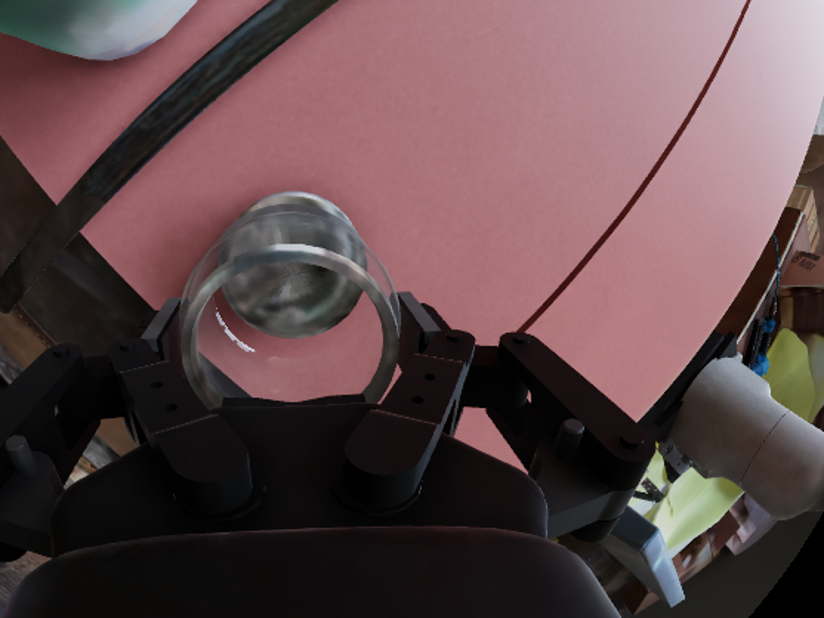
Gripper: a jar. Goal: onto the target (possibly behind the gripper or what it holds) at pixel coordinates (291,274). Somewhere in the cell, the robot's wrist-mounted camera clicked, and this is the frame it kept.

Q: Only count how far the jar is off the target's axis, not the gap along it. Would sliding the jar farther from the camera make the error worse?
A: Yes
